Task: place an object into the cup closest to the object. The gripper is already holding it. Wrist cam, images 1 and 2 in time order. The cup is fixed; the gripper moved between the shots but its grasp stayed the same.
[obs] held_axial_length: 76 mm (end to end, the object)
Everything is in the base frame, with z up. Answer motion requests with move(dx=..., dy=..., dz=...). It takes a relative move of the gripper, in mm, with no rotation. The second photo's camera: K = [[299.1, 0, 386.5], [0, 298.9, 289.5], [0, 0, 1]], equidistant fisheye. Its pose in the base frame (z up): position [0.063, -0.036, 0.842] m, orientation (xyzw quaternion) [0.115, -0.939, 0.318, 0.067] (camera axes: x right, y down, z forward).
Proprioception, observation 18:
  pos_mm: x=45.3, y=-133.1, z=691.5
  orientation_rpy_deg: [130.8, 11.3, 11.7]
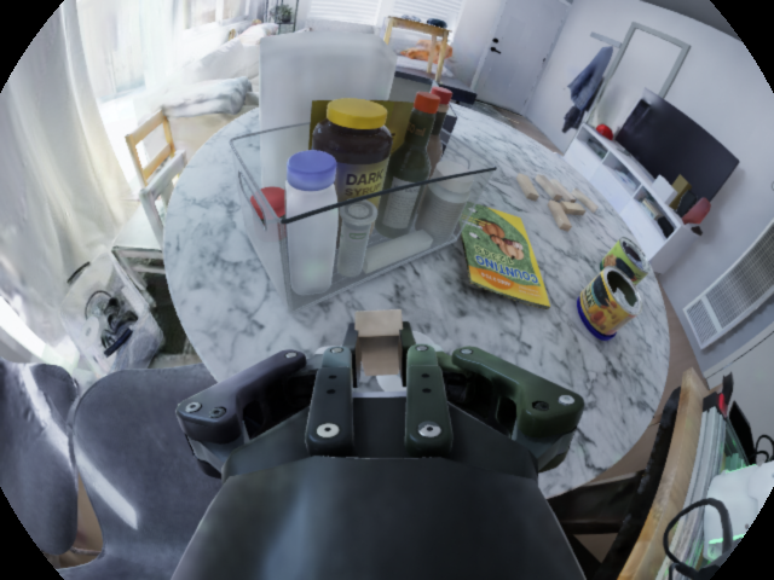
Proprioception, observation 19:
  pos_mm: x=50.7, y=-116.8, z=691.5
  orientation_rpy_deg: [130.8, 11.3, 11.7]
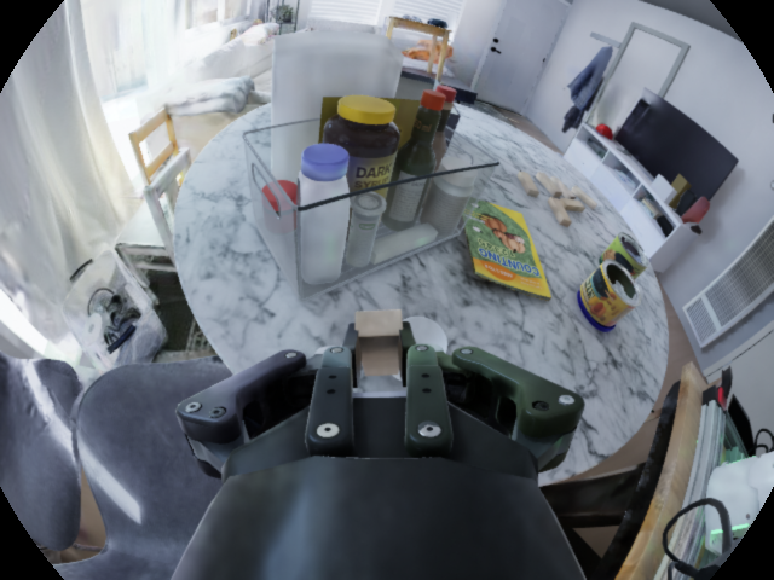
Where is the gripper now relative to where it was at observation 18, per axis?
x=5.4, y=16.3, z=0.0
